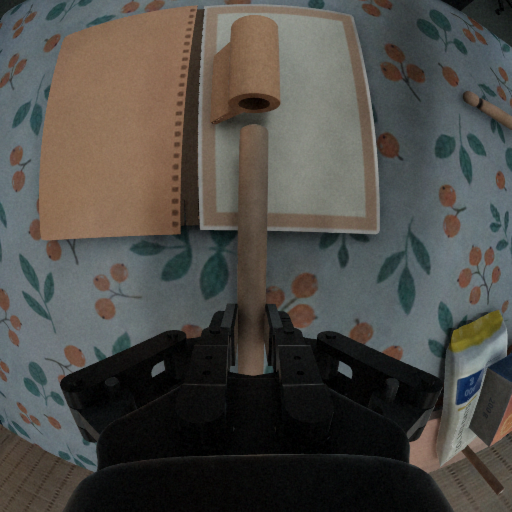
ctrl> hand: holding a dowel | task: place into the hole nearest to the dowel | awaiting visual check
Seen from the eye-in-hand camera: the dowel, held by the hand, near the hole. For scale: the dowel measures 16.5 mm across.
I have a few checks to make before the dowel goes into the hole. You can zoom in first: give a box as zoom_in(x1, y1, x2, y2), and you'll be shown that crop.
zoom_in(150, 60, 310, 220)
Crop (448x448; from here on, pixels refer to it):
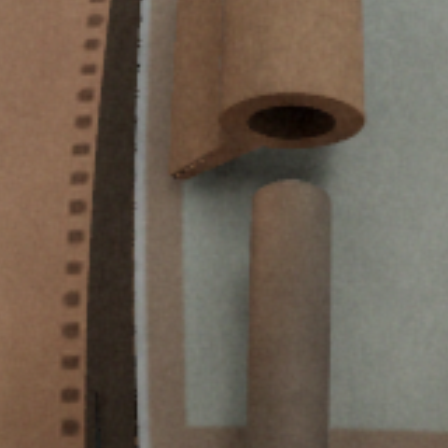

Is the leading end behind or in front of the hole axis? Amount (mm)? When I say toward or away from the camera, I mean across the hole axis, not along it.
2.1 mm in front

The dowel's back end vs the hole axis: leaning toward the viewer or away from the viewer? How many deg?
2° toward

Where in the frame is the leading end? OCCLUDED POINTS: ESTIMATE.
[292, 184]

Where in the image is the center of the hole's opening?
[291, 123]

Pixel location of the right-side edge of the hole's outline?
[336, 123]

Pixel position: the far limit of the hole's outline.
[291, 139]

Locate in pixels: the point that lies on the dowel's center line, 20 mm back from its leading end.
[290, 275]

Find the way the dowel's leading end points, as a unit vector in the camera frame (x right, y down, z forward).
[0.02, -0.99, -0.14]

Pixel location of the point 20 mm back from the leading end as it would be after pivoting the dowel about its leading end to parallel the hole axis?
[291, 276]

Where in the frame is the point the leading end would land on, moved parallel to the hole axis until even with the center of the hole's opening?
[292, 119]
